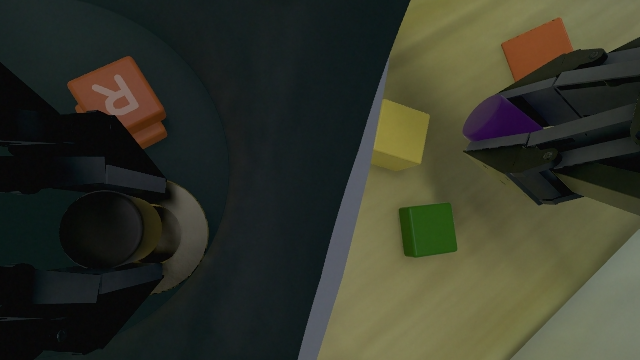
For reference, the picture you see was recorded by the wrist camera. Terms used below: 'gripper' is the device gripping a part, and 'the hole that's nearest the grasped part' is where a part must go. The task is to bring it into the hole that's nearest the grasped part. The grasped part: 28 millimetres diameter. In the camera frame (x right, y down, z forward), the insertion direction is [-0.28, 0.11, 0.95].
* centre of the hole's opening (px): [148, 235]
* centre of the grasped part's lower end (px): [128, 229]
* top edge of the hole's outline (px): [149, 203]
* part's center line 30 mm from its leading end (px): [104, 229]
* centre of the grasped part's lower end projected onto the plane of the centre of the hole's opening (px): [131, 229]
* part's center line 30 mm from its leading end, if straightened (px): [112, 230]
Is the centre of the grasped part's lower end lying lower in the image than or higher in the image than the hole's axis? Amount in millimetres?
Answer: higher, 2.8 mm
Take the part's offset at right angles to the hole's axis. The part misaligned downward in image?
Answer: No
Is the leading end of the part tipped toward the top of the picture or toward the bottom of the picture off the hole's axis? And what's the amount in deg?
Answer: 0°
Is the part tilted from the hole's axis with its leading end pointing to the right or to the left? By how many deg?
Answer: right, 5°
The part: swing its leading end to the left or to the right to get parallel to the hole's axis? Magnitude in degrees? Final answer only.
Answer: left, 5°
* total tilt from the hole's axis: 5°
